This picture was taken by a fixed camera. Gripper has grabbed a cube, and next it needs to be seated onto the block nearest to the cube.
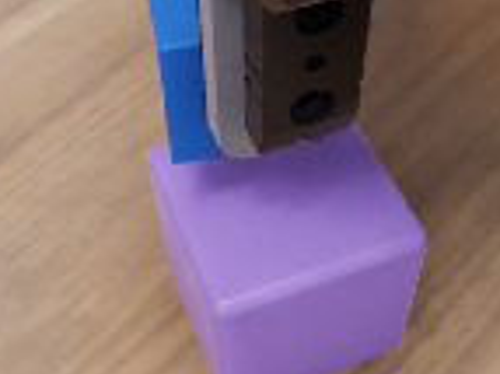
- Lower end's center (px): [235, 101]
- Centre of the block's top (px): [281, 188]
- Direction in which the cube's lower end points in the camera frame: [-0.02, 0.55, 0.84]
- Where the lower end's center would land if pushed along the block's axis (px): [239, 167]
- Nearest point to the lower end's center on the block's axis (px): [281, 122]
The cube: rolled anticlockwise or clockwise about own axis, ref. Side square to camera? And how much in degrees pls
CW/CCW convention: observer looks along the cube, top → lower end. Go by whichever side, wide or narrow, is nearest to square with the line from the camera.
9 degrees anticlockwise
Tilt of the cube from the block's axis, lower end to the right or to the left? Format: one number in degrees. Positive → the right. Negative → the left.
-1
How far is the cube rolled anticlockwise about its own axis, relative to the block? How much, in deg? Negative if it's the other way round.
-10
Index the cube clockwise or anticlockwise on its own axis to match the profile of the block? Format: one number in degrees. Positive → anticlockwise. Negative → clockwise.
10
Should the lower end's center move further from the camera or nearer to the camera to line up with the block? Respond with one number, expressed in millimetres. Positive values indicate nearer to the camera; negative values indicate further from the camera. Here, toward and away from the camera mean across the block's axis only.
5.5
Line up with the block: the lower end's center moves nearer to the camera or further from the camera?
Nearer
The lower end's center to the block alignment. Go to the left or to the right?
Right
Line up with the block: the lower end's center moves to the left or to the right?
Right
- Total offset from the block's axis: 9.5 mm
